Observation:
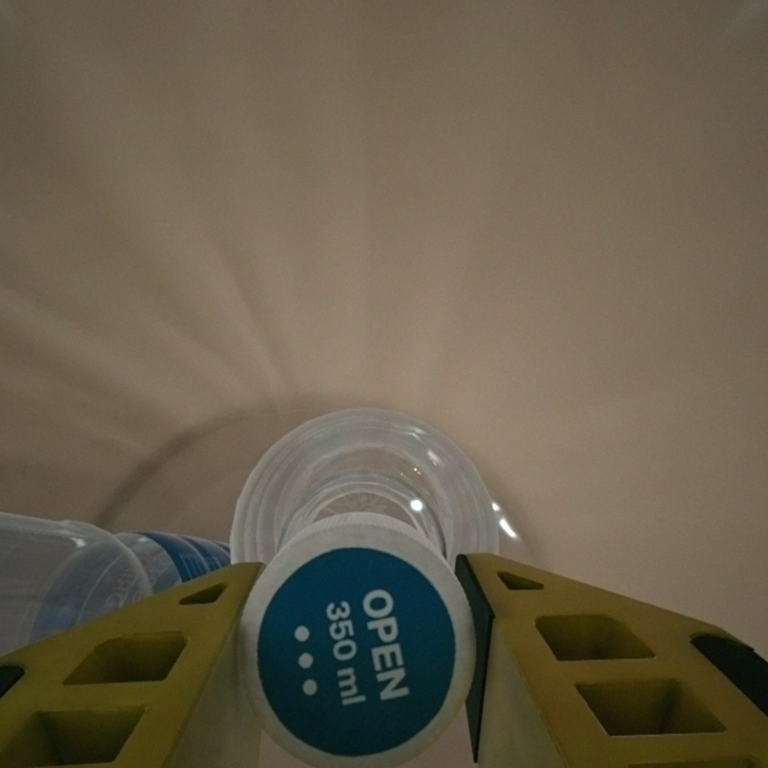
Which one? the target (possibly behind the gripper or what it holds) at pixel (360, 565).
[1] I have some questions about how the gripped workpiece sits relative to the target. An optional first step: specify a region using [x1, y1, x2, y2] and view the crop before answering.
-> [100, 368, 500, 768]
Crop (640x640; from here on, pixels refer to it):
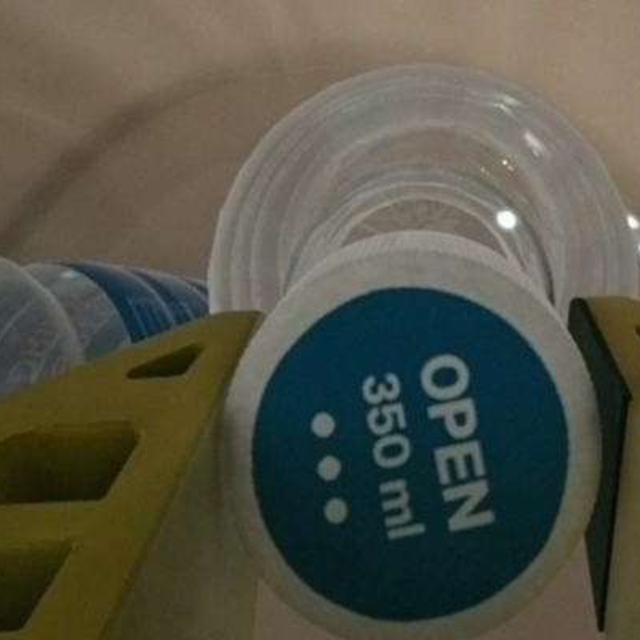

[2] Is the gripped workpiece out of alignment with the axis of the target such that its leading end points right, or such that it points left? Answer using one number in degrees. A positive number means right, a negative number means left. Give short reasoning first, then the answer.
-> Leading end at (414, 398)
10 mm back along its center line: (412, 431)
If it were straight, that would be at (411, 424)
The difference has a component of 1.4 px right
At about 12.25 px/mm, that's 1.4 / 12.25 = 0.1 mm
Its tail end leans asin(0.1 / 10) = 1° that way, so its leading end points left
Answer: -1

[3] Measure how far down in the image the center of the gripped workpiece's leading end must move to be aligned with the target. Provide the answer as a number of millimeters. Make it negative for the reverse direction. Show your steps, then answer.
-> Leading end at (414, 398), target at (416, 315)
Gap along the axis ≈ 3.2 mm
Pushed straight on, it lands at (415, 391)
Its miss has a component of 76.3 px down in the image
Scale that way ≈ 10.87 px/mm
Offset = 76.3 / 10.87 = 7.0 mm
Answer: -7.0

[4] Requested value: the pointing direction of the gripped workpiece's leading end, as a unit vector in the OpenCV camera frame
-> [-0.03, 0.13, 0.99]

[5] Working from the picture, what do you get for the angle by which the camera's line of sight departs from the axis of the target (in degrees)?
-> 7

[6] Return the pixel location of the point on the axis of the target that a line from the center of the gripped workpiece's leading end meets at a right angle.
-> (415, 319)
